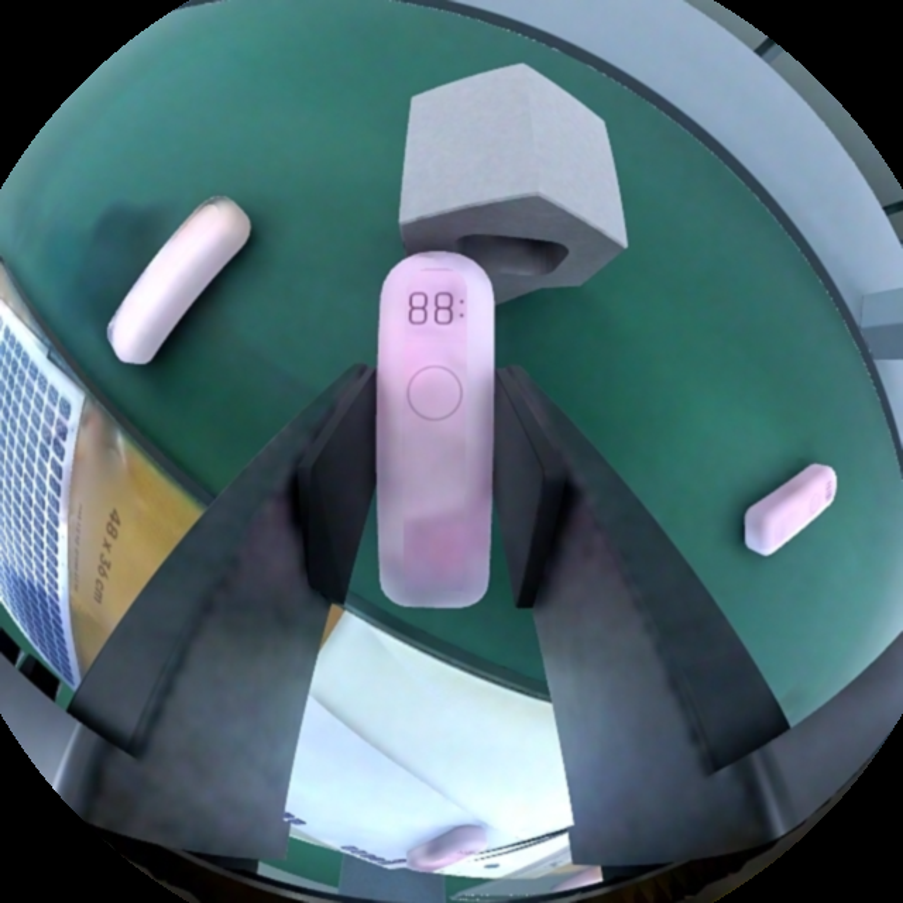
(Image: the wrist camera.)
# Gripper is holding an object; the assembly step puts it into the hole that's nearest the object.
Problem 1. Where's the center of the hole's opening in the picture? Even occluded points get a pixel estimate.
x=507, y=256

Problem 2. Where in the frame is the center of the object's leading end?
x=438, y=262

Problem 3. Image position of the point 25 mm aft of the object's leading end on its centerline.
x=436, y=344

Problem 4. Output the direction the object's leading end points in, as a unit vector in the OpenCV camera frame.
[0.01, -1.00, -0.07]

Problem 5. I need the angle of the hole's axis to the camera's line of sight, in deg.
65.2

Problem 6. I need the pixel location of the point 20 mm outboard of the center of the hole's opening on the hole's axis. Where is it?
x=508, y=321

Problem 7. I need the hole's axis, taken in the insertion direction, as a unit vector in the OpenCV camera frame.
[0.02, -0.99, -0.11]

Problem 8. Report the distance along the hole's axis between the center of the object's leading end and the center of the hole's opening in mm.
2.1 mm

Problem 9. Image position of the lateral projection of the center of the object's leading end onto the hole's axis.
x=508, y=263

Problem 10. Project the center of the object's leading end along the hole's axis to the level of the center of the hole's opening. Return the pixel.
x=438, y=255

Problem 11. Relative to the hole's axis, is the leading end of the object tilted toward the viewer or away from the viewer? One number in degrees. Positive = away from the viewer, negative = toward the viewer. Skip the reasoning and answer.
2.0

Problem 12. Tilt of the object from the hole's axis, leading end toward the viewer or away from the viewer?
Away

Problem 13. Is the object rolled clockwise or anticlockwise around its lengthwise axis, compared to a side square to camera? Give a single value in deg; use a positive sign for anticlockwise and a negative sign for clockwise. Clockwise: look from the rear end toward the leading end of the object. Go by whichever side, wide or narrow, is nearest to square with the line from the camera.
1.4
